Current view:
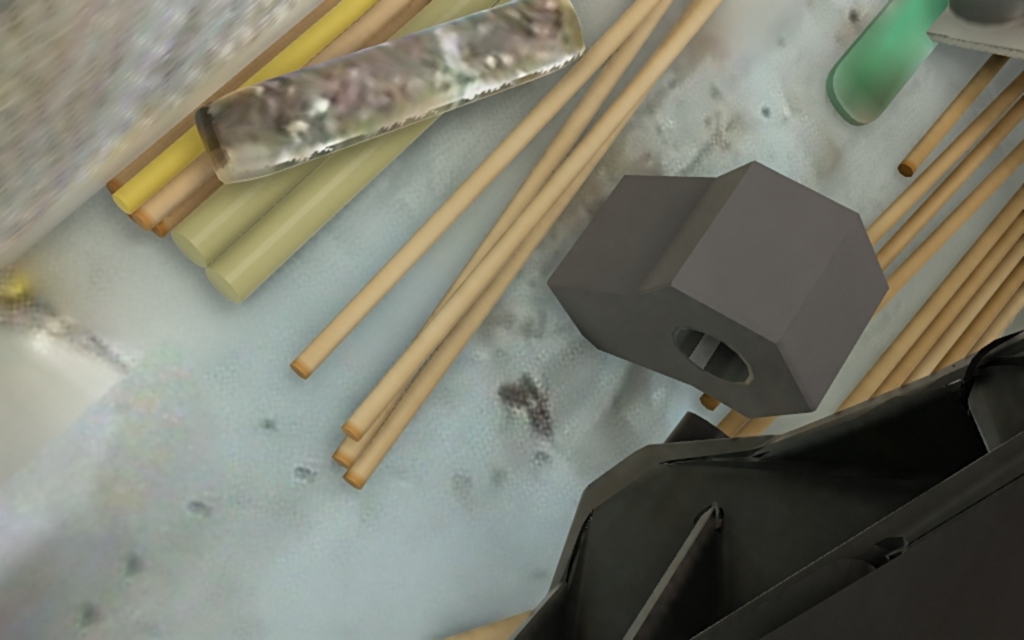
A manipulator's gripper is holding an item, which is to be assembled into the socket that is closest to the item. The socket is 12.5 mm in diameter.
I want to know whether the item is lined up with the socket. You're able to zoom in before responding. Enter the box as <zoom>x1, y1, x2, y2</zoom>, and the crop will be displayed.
<zoom>630, 280, 980, 630</zoom>
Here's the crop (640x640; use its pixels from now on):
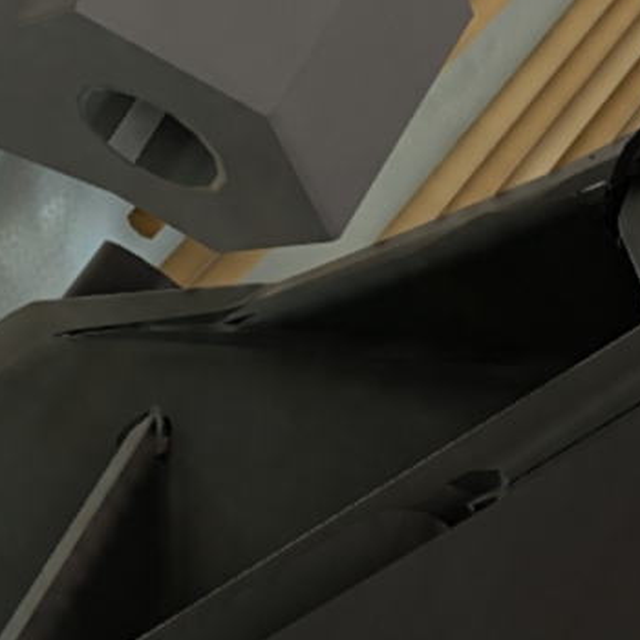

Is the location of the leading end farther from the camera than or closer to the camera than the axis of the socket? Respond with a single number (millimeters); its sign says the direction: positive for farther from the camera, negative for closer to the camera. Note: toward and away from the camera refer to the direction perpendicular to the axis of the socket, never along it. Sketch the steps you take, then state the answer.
Leading end at (159, 283), socket at (150, 139)
Gap along the axis ≈ 13.2 mm
Pushed straight in, it lands at (246, 146)
Its miss has a component of 44.6 px closer to the camera
Scale that way ≈ 5.17 px/mm
Offset = 44.6 / 5.17 = 8.6 mm
So: -8.6

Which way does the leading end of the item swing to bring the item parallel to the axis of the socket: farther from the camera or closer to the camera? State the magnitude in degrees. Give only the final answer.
12 degrees farther

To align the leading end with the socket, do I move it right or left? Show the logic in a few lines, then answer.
Leading end at (159, 283), socket at (150, 139)
Gap along the axis ≈ 13.2 mm
Pushed straight in, it lands at (246, 146)
Its miss has a component of 84.5 px right
Scale that way ≈ 12.9 px/mm
Offset = 84.5 / 12.9 = 6.6 mm
So: Left

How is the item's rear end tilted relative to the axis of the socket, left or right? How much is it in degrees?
5 degrees left
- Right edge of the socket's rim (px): (217, 180)
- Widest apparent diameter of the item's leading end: 140 px
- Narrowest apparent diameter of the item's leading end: 20 px
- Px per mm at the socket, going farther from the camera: 4.9
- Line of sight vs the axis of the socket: 67 degrees
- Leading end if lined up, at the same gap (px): (66, 269)
